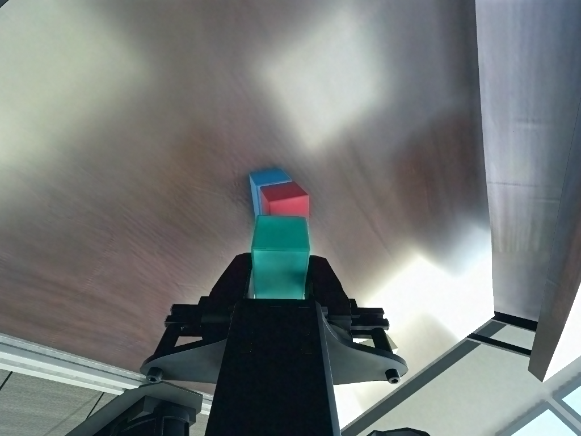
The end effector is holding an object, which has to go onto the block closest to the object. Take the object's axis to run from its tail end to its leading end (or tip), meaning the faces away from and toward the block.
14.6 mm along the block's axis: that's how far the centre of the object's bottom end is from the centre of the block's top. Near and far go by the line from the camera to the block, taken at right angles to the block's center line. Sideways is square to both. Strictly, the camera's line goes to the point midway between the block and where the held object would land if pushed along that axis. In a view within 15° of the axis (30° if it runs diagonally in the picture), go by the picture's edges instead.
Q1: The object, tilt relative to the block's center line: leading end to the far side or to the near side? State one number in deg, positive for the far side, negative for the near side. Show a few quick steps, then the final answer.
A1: Leading end at (280, 250)
20 mm back along its center line: (279, 274)
If it were straight, that would be at (290, 269)
The difference has a component of 0.3 px to the far side
At about 1.2 px/mm, that's 0.3 / 1.2 = 0.2 mm
Its tail end leans asin(0.2 / 20) = 1° that way, so its leading end points to the near side
Answer: -1

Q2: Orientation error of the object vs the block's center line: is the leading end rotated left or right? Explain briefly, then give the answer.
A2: Leading end at (280, 250)
20 mm back along its center line: (279, 274)
If it were straight, that would be at (290, 269)
The difference has a component of 12.1 px left
At about 1.69 px/mm, that's 12.1 / 1.69 = 7.2 mm
Its tail end leans asin(7.2 / 20) = 21° that way, so its leading end points right
Answer: right

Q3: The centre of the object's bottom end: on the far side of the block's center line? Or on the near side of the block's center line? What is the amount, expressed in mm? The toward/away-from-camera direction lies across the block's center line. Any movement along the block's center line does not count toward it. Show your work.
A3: Leading end at (280, 250), block at (291, 235)
Gap along the axis ≈ 14.6 mm
Pushed straight on, it lands at (274, 238)
Its miss has a component of 5.8 px to the near side
Scale that way ≈ 1.1 px/mm
Offset = 5.8 / 1.1 = 5.3 mm
Answer: near side, 5.3 mm

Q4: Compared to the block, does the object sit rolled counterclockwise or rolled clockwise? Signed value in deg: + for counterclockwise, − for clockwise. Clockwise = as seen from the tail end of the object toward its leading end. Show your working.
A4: Across its leading end, its midline runs from (258, 249) to (302, 250)
Matched to the block, that would run from (258, 250) to (302, 250)
So it's rolled about 2° clockwise
Answer: -2

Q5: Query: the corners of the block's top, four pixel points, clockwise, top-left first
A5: (269, 201), (310, 194), (308, 262), (273, 271)

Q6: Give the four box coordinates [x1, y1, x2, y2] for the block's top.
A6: [269, 194, 310, 271]

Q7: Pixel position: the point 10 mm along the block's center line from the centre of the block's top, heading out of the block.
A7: (295, 243)

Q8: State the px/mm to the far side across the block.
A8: 1.1

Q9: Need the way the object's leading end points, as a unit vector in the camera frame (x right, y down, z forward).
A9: [-0.01, -0.63, 0.78]

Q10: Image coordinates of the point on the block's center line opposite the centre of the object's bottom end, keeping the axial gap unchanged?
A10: (298, 246)
